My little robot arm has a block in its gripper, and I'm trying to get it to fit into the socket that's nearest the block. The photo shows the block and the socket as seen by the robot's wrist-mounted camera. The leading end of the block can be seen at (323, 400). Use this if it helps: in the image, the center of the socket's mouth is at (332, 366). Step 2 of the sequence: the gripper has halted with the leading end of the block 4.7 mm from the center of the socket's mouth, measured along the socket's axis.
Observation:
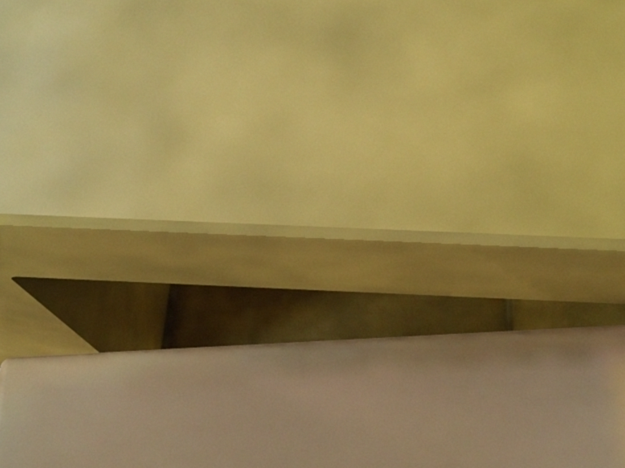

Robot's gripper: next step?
Tilt the block's back end 6° left, pivoting on its leading end. Shift the block 1.6 mm farther from the camera. Then guide it straight in.
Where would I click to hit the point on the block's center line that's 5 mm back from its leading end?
(325, 440)
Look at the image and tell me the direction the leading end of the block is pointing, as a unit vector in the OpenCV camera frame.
[-0.05, -0.92, 0.39]
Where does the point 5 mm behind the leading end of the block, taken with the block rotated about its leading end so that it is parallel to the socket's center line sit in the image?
(321, 440)
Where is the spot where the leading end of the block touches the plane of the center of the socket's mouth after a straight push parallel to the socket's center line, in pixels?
(325, 363)
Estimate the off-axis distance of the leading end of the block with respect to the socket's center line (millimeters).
1.9 mm
